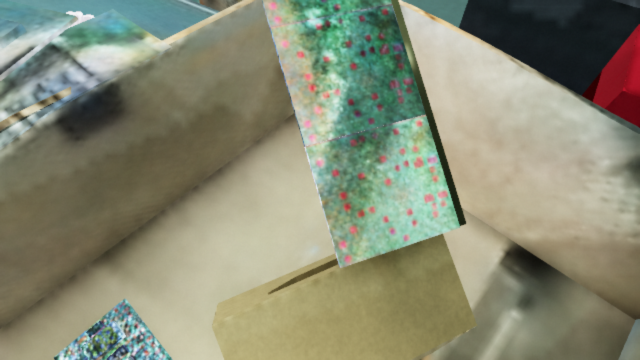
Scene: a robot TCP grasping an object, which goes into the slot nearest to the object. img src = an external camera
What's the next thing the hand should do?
Tilt the object's tail end 4.2 degrees left and 3.0 degrees towards the camera, pivoting on its leading end. Move the object 0.0195 m left and 0.0149 m away from the camera. Then guide it straight in.
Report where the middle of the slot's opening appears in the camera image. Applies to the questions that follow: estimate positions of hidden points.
(330, 264)
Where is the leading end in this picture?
(405, 244)
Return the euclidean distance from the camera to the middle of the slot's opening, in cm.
11.0 cm
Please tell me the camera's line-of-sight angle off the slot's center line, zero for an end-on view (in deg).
77.2 degrees
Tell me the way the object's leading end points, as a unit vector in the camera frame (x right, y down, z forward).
[0.28, 0.96, -0.04]
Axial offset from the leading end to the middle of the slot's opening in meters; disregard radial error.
0.0016 m
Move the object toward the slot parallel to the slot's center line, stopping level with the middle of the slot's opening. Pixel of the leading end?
(407, 251)
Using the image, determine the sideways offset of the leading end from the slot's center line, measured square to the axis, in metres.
0.0246 m
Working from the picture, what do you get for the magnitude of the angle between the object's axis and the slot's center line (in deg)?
5.2 degrees
